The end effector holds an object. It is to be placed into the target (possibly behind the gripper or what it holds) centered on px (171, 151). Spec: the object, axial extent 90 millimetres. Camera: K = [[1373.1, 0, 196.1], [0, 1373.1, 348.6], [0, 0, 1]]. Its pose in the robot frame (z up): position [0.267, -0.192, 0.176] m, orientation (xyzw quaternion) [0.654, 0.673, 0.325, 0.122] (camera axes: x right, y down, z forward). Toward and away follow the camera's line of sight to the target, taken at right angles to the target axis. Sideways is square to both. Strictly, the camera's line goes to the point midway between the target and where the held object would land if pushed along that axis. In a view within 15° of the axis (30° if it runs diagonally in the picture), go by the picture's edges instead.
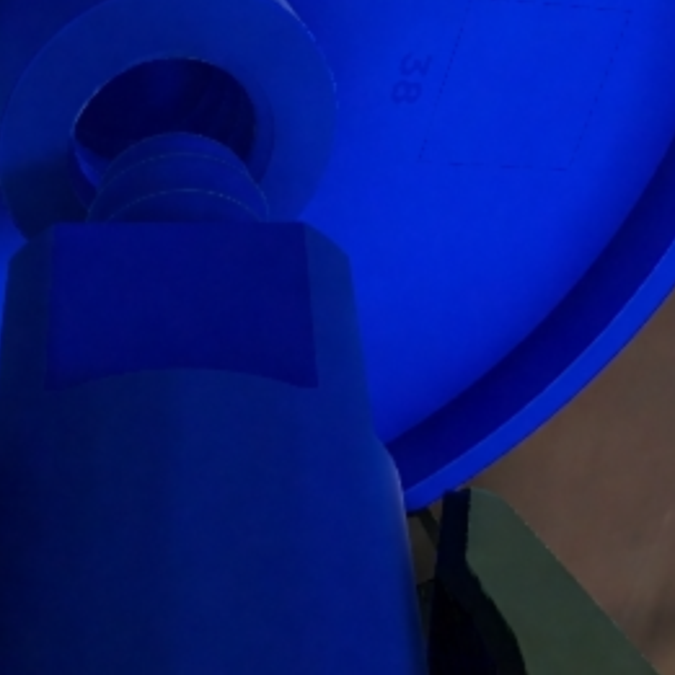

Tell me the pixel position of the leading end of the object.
(177, 182)

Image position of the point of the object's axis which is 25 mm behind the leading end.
(180, 331)

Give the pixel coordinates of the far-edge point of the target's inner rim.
(209, 227)

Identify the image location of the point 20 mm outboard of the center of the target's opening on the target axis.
(215, 238)

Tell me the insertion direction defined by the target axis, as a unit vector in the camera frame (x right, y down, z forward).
[-0.26, -0.60, 0.76]

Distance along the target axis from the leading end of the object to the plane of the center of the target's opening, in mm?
4 mm

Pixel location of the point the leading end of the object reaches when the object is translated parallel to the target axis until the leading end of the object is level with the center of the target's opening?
(169, 166)

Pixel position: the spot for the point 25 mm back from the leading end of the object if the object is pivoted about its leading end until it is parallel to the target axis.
(235, 299)

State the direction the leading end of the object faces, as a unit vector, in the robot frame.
[-0.19, 0.22, -0.96]

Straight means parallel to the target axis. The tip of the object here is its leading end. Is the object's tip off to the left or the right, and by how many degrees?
The right, 16°

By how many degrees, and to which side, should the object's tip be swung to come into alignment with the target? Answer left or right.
16 degrees, left

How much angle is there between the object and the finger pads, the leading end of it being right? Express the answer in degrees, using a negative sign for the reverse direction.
1

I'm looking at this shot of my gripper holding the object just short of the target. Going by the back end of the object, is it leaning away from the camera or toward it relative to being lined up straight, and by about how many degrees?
Away from the camera, 3°

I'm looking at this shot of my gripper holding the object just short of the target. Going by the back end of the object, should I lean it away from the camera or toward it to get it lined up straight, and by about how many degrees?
Toward the camera, 3°

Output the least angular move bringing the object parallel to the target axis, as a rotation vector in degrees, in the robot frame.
[-13, -11, 0]

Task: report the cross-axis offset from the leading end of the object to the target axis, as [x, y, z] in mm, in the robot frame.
[-2.1, 0.0, 0.0]

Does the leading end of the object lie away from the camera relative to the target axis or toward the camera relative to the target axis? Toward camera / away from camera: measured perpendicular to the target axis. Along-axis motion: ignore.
away

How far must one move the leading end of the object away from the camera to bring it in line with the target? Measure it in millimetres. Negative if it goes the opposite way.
-2

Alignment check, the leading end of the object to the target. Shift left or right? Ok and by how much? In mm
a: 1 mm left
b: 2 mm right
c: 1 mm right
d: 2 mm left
c

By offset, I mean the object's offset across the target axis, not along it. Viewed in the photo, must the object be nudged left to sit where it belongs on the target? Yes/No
No
